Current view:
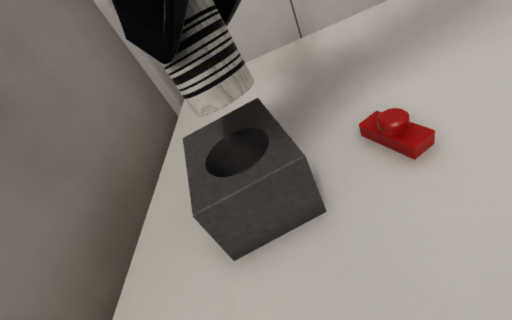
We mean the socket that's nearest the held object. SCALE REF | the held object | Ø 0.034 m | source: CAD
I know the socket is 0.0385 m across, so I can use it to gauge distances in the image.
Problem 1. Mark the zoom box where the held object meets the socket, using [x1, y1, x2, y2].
[120, 10, 370, 260]
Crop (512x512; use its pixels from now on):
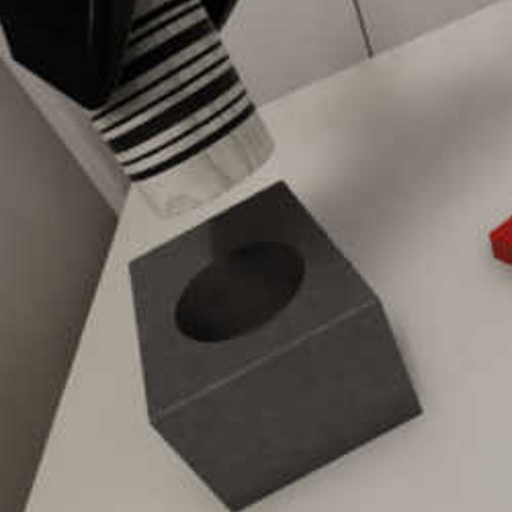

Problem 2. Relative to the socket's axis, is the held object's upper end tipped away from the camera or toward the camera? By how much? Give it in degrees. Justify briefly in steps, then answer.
If it were straight, the held object would be seen about 67° from end-on
It's seen about 78° from end-on
Its upper end leans 78 - 67 = 11° away from the camera, so its leading end points toward the camera
So: 11° away

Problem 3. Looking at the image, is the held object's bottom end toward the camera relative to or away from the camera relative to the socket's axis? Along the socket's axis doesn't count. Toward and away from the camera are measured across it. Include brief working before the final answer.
Leading end at [214, 179], socket at [238, 288]
Gap along the axis ≈ 27.7 mm
Pushed straight in, it lands at [259, 264]
Its miss has a component of 10.3 px away from the camera
Scale that way ≈ 2.0 px/mm
Offset = 10.3 / 2.0 = 5.2 mm
So: Away

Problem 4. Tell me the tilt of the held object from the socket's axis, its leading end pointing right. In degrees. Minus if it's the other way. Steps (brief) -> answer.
Leading end at [214, 179]
30 mm back along its center line: [144, 61]
If it were straight, that would be at [150, 60]
The difference has a component of 4.6 px left
At about 4.62 px/mm, that's 4.6 / 4.62 = 1.0 mm
Its upper end leans asin(1.0 / 30) = 2° that way, so its leading end points right
So: 2
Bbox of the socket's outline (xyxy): [174, 241, 305, 342]
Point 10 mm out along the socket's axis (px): [221, 260]
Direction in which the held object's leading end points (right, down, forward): [0.46, 0.77, 0.44]
